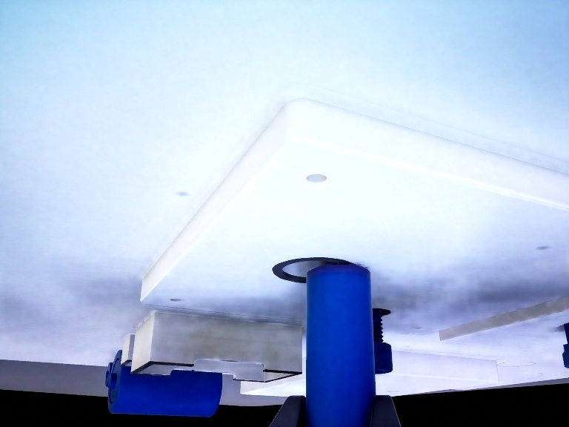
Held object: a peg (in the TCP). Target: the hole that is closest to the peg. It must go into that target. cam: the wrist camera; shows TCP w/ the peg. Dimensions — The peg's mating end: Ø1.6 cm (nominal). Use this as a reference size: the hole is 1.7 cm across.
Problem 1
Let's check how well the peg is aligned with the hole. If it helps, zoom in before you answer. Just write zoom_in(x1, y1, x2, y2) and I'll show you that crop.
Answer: zoom_in(250, 177, 500, 427)
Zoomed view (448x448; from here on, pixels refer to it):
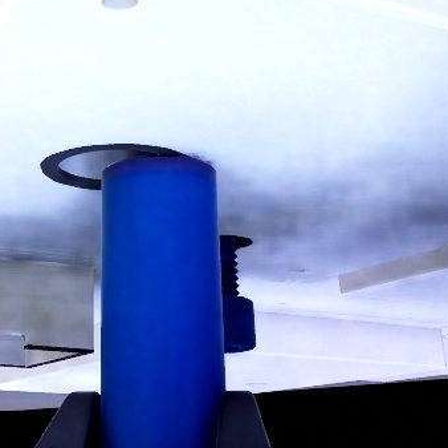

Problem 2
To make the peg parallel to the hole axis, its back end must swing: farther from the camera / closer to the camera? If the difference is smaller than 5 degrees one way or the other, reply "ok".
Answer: ok

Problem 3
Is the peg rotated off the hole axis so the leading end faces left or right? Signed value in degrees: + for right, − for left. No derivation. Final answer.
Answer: +0.2

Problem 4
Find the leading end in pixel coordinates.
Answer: [158, 171]

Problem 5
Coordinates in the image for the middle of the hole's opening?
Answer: [117, 169]

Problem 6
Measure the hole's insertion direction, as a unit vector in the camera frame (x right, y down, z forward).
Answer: [0.01, -0.92, 0.40]

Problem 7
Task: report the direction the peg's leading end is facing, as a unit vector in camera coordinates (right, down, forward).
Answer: [0.01, -0.92, 0.40]

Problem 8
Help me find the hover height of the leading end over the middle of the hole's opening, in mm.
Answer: 0.4

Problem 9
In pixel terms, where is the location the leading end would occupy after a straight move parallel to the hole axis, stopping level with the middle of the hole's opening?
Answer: [158, 168]
